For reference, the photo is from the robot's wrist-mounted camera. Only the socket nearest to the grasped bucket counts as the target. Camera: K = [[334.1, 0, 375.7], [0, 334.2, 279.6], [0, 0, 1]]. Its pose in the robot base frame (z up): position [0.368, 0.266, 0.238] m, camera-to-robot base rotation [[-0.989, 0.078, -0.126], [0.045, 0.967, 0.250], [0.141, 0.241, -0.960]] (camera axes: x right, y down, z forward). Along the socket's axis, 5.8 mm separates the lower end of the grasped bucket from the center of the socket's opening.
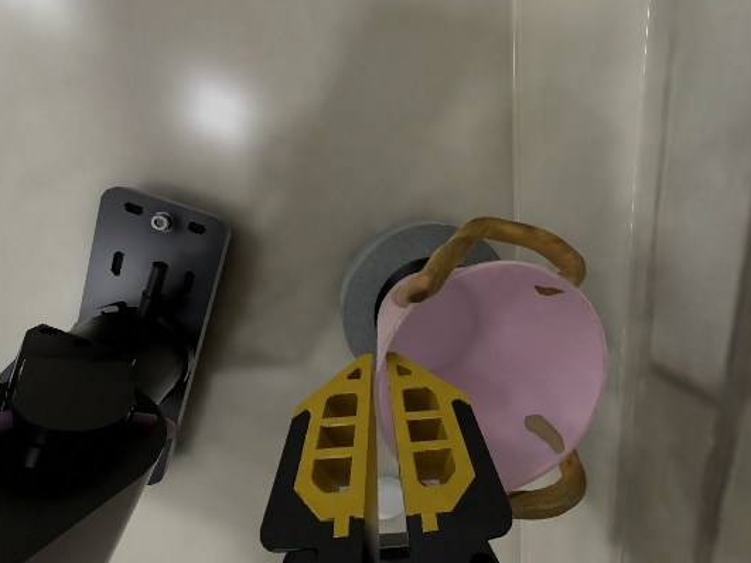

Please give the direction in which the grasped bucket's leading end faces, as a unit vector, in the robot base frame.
[0.02, 0.08, -1.00]

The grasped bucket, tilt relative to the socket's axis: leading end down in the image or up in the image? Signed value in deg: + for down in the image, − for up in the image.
4.8

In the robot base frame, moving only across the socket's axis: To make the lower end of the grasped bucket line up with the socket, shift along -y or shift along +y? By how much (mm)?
-y, 4 mm

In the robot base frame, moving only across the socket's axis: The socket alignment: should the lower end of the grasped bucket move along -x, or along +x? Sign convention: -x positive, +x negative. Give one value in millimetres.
3

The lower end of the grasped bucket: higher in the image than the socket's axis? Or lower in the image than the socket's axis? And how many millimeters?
Lower, 4 mm

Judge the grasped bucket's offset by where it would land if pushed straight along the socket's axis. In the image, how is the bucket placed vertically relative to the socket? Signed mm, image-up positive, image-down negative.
-4 mm

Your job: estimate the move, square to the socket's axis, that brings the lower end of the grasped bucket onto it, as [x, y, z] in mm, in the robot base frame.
[-3.1, -4.1, 0.0]
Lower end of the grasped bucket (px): (428, 322)
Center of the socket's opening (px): (430, 312)
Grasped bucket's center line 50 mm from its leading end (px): (457, 348)
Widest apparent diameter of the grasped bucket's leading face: 104 px
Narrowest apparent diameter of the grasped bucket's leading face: 97 px
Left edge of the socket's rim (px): (374, 315)
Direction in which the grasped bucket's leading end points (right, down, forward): [-0.15, -0.16, 0.98]
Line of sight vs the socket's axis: 26.1°
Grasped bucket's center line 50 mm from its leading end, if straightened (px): (455, 356)
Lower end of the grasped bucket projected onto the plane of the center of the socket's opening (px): (425, 319)
